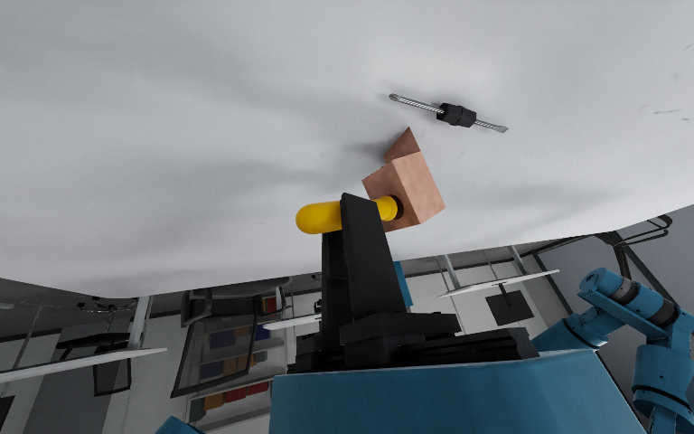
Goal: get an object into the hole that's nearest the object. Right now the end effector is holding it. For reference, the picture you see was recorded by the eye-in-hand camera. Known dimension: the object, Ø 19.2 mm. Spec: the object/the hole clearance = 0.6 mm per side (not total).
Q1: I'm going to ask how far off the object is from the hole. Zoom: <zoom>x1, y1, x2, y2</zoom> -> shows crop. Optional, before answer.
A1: <zoom>320, 160, 440, 280</zoom>
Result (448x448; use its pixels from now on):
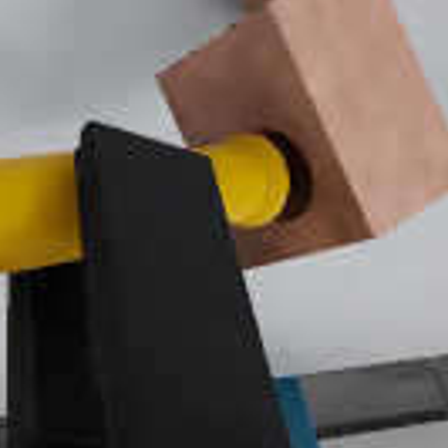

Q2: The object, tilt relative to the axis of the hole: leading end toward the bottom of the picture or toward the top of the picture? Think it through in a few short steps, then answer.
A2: Leading end at (253, 179)
50 mm back along its center line: (60, 207)
If it were straight, that would be at (63, 274)
The difference has a component of 59.7 px toward the top of the picture
At about 5.92 px/mm, that's 59.7 / 5.92 = 10.1 mm
Its back end leans asin(10.1 / 50) = 12° that way, so its leading end points toward the bottom of the picture
=> Down

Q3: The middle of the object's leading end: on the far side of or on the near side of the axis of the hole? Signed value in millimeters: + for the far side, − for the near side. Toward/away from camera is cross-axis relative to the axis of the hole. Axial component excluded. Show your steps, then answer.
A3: Leading end at (253, 179), hole at (272, 175)
Gap along the axis ≈ 3.3 mm
Pushed straight in, it lands at (263, 174)
Its miss has a component of 7.3 px to the far side
Scale that way ≈ 3.51 px/mm
Offset = 7.3 / 3.51 = 2.1 mm
=> 2.1

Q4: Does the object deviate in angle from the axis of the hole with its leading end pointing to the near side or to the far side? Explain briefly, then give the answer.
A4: If it were straight, the object would be seen about 46° from end-on
It's seen about 39° from end-on
Its back end leans 46 - 39 = 7° to the near side, so its leading end points to the far side
=> Far side

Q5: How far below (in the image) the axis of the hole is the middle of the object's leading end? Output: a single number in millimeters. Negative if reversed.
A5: -1.0
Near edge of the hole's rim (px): (306, 158)
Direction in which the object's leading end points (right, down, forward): [0.76, -0.12, 0.64]
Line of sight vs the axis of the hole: 44 deg
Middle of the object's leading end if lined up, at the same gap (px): (262, 180)
